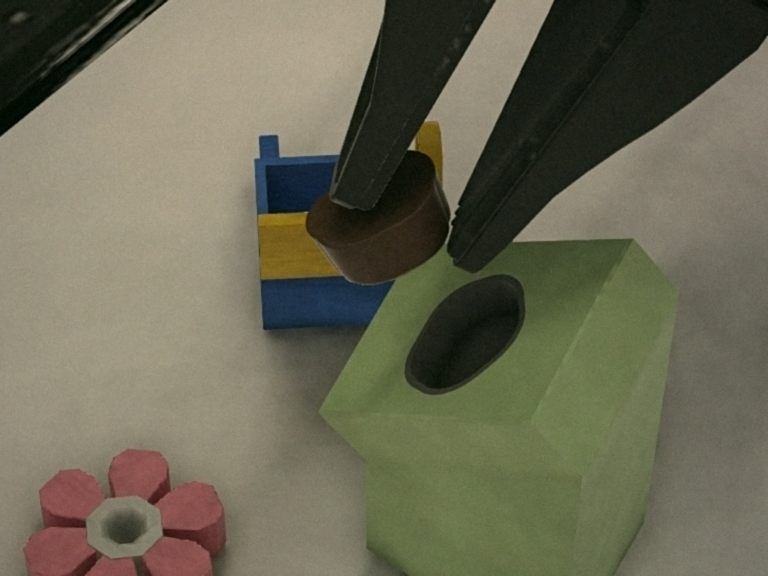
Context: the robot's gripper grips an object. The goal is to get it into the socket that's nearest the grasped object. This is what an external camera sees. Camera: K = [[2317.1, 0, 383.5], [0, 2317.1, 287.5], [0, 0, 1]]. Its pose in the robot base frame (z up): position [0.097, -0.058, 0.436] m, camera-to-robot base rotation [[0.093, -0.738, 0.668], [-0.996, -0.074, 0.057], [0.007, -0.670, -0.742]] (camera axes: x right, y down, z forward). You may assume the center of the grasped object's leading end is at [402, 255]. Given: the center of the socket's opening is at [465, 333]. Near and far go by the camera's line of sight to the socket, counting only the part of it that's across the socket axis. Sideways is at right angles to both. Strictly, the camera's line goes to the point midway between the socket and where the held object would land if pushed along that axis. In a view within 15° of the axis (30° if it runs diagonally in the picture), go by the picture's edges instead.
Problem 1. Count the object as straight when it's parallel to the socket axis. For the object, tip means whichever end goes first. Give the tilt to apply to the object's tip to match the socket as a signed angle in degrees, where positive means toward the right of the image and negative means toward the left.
+12.2°
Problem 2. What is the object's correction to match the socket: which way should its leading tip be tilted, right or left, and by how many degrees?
Right, 12.2 degrees
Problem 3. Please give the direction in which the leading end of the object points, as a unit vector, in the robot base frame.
[-0.13, -0.42, -0.90]
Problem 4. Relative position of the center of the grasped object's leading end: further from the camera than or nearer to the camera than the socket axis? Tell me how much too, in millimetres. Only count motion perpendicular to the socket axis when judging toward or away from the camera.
nearer, 4 mm
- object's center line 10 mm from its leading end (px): [382, 218]
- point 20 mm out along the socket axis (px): [409, 273]
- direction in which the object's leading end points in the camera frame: [0.40, 0.73, 0.56]
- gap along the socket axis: 27 mm
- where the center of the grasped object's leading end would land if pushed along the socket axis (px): [477, 336]
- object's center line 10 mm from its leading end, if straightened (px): [372, 224]
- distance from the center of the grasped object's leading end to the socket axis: 4 mm
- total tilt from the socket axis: 12.7 degrees
